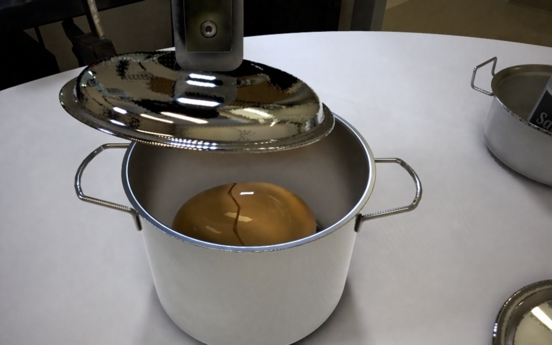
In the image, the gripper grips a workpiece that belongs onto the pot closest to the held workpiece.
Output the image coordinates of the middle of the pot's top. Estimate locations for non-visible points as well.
(250, 154)
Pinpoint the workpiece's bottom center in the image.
(205, 99)
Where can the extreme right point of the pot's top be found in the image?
(372, 149)
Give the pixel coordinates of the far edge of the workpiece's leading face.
(205, 68)
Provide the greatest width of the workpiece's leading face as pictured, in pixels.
277
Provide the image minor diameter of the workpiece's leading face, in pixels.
83
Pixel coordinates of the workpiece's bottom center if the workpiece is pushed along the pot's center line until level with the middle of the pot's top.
(208, 141)
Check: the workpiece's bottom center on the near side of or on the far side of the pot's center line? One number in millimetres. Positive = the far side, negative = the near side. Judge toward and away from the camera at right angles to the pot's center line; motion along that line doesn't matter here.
+9.2
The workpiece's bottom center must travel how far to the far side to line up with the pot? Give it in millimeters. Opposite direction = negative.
-9.2
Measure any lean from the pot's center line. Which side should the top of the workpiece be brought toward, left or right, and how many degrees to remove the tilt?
Left, 8°
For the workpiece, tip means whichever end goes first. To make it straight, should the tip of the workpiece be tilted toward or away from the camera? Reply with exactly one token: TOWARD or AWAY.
AWAY
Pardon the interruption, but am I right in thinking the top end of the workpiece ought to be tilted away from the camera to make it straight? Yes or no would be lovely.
No
